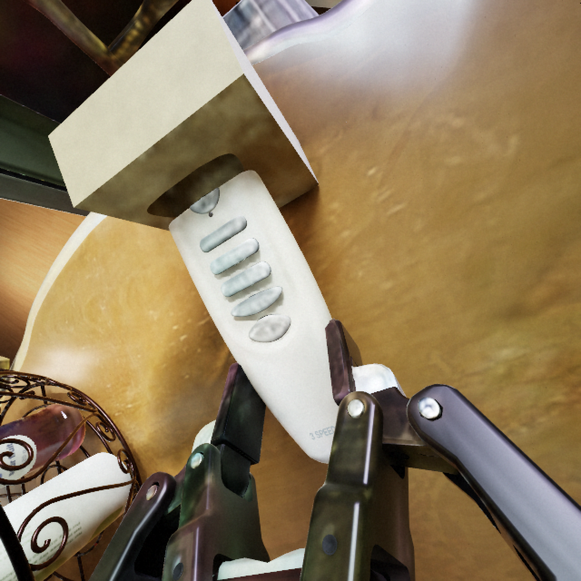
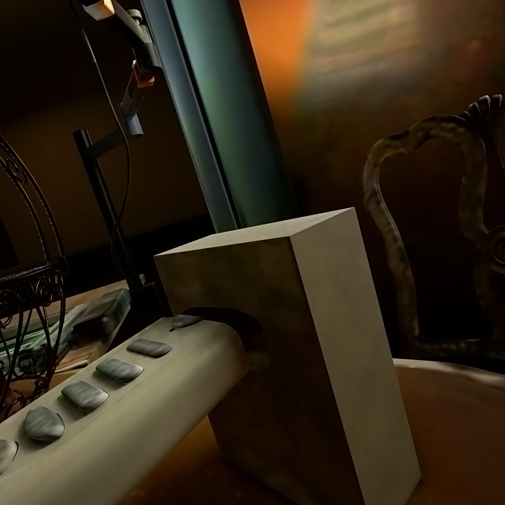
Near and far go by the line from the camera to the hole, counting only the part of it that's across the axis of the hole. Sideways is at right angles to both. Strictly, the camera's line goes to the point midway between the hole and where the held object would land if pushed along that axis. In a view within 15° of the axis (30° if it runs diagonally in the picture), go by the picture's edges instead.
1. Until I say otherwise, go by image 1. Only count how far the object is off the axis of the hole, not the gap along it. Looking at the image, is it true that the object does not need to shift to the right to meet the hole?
Yes
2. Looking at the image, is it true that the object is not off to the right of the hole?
No
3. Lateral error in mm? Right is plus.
5.1 mm
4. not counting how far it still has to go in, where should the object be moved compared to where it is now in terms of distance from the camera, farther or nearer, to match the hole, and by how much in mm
farther, 9.7 mm
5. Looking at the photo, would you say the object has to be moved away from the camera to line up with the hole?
Yes
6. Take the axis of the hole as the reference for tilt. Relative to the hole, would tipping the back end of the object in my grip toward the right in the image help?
No
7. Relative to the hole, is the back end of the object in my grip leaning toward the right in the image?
Yes
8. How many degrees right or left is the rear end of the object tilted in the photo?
5° right.
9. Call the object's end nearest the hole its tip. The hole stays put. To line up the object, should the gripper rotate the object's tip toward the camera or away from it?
Rotate the tip 7° away from the camera.
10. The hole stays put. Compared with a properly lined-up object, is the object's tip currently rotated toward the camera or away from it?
The tip is rotated 7° toward the camera.
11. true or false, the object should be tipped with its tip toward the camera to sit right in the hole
false
